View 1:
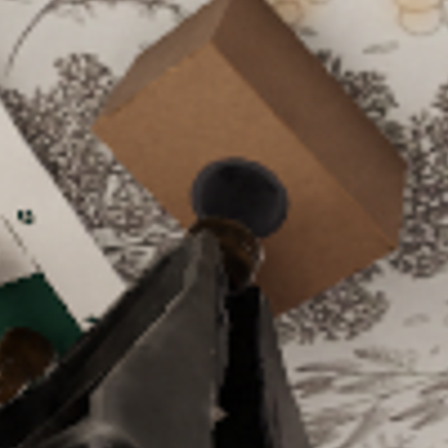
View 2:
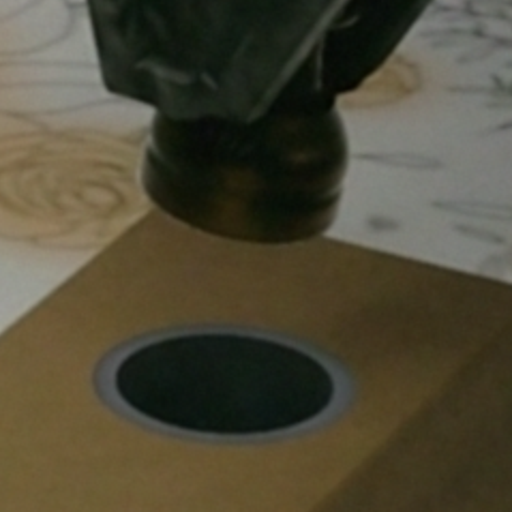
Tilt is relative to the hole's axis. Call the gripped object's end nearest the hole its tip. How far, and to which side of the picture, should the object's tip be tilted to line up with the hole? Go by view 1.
2° to the left
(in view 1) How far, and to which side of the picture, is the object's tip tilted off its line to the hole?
2° to the right
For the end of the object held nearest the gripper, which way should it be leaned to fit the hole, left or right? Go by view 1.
right
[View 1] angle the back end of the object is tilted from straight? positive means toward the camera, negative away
-9°
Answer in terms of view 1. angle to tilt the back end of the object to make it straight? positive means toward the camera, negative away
+9°
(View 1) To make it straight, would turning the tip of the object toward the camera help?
No
